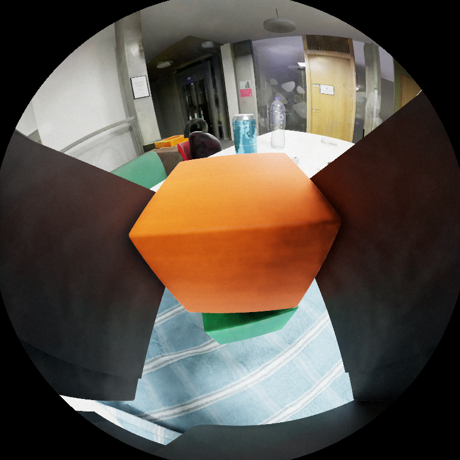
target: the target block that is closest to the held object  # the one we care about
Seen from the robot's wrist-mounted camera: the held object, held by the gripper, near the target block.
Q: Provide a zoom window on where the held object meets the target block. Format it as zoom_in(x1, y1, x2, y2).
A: zoom_in(140, 140, 370, 370)
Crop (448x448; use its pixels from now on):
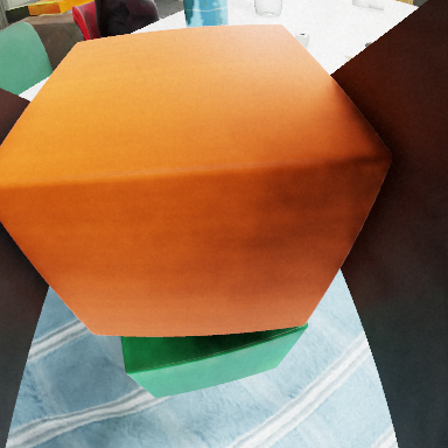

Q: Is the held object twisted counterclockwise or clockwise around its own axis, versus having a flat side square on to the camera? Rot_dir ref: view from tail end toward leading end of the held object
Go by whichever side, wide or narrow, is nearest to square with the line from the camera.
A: clockwise

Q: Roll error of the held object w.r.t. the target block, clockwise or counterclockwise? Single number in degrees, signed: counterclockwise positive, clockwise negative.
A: -12

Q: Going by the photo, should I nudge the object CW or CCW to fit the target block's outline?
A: Nudge it 12° CCW.

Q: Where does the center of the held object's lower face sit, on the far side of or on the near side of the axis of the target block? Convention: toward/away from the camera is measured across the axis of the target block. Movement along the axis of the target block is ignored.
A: far side

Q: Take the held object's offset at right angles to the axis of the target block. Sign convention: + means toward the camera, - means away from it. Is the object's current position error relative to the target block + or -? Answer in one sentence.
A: The error is -.

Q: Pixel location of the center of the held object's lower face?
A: (195, 247)

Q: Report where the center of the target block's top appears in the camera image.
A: (198, 274)

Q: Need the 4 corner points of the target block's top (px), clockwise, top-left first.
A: (108, 227), (249, 196), (311, 325), (123, 374)

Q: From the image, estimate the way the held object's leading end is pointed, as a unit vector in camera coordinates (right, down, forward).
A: [0.10, 0.73, 0.67]

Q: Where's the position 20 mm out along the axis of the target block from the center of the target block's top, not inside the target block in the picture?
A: (194, 234)

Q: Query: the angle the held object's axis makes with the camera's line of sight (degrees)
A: 34

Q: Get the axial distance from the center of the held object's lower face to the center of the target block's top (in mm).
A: 11.1

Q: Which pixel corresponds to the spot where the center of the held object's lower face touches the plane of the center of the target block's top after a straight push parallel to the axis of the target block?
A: (197, 268)

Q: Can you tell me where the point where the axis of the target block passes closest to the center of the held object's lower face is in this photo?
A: (196, 254)

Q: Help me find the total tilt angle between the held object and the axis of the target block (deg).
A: 0
